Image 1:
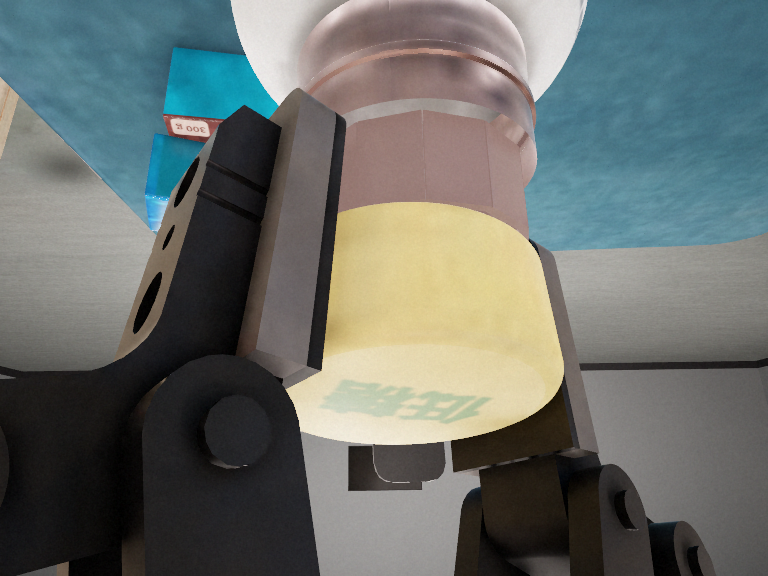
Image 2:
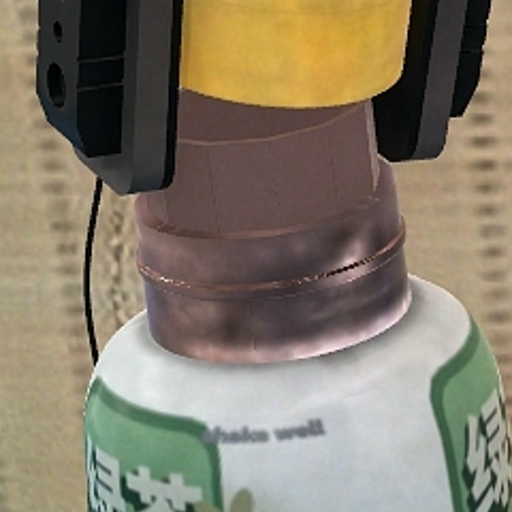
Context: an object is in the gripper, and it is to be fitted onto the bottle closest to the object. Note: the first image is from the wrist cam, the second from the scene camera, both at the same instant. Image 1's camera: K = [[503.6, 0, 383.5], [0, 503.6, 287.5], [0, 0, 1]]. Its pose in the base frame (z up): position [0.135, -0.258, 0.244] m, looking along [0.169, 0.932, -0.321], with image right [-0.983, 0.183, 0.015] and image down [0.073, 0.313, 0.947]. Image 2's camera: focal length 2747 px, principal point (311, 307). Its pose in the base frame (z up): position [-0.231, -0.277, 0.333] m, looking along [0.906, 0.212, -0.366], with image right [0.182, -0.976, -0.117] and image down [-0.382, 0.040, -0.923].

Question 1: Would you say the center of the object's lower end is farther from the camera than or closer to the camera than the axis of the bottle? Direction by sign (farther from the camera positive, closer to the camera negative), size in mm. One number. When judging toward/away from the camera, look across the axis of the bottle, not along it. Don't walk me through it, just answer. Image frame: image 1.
-1.9
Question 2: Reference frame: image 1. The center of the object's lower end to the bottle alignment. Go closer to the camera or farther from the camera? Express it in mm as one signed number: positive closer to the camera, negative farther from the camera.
-1.9
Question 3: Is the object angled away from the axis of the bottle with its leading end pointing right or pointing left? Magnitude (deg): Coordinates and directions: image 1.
left, 1 deg
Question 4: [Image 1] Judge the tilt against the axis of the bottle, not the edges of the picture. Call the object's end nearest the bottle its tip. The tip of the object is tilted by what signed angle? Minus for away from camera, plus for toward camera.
-14°
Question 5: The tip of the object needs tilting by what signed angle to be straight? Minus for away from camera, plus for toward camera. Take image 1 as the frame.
+14°
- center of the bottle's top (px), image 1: (416, 253)
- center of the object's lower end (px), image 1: (401, 294)
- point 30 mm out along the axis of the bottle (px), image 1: (424, 455)
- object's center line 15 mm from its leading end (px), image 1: (406, 390)
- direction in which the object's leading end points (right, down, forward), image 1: [-0.02, -0.84, 0.55]
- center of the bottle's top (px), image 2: (253, 105)
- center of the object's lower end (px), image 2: (264, 52)
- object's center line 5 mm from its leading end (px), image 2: (268, 20)
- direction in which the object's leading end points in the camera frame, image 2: [-0.12, 0.88, 0.46]
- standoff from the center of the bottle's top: 7.4 mm
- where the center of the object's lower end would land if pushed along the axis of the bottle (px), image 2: (270, 100)
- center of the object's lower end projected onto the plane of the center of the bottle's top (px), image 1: (400, 248)
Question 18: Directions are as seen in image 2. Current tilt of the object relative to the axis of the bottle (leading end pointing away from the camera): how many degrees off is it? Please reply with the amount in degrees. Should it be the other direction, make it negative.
7
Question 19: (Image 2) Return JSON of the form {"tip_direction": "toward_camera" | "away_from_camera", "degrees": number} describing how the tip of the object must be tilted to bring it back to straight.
{"tip_direction": "toward_camera", "degrees": 7}
